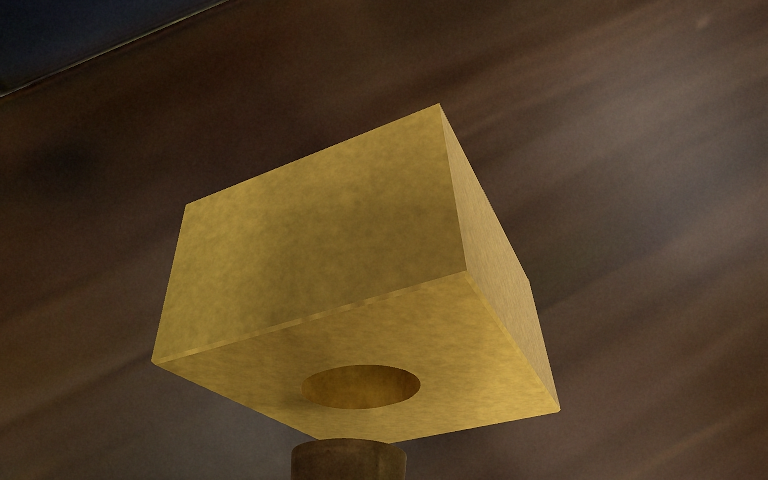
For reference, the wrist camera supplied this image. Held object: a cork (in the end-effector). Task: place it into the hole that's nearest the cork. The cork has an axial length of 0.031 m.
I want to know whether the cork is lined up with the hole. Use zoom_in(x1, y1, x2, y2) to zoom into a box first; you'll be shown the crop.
zoom_in(190, 240, 430, 480)
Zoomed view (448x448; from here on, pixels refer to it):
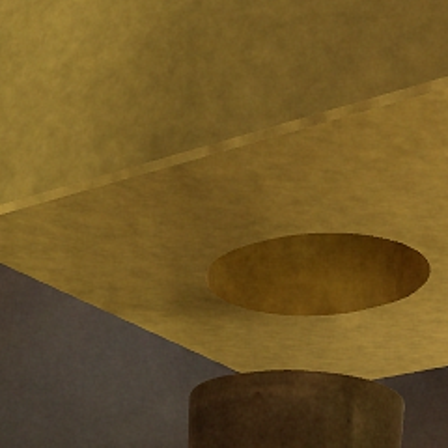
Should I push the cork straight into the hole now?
No. Swing the cork's tail end 4 degrees right, pivoting on its leading end. Move the cork 2.3 mm right. Then push it straight in.
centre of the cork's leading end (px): (297, 399)
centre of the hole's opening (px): (318, 278)
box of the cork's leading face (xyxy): [189, 368, 404, 424]
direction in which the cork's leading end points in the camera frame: [0.02, -0.81, 0.59]
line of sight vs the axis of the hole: 69 degrees
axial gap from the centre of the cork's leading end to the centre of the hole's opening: 12.4 mm
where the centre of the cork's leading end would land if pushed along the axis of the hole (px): (296, 276)
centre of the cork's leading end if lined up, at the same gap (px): (321, 400)
